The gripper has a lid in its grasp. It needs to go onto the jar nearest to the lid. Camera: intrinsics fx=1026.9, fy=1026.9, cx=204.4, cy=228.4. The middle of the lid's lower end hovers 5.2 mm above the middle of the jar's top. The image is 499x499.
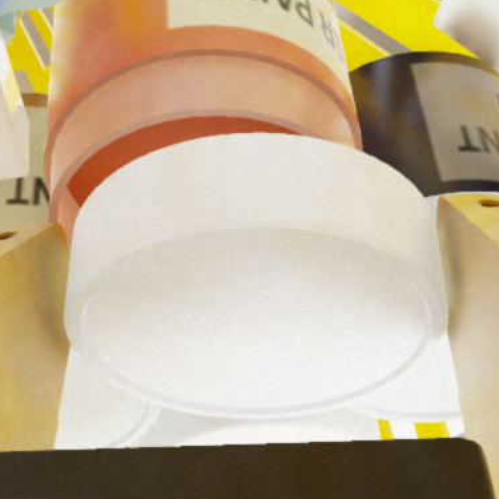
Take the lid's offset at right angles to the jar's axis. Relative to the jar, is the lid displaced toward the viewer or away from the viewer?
Away from the viewer

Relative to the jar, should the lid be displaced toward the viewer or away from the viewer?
Toward the viewer

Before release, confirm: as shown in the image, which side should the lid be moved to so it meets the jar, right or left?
Left

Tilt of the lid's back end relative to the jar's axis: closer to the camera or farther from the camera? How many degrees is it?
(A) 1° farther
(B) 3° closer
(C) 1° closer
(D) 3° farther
D

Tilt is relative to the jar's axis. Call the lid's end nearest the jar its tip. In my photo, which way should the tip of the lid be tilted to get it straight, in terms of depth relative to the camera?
Away from the camera
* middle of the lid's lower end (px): [253, 250]
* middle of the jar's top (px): [207, 223]
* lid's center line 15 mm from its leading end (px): [254, 337]
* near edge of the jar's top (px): [194, 108]
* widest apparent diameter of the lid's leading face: 364 px
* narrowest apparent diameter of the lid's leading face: 209 px
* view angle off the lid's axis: 55°
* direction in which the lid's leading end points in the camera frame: [0.02, -0.81, 0.59]
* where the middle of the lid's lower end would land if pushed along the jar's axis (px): [250, 224]
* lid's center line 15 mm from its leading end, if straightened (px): [261, 333]
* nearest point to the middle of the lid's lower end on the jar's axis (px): [209, 249]
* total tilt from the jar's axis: 5°
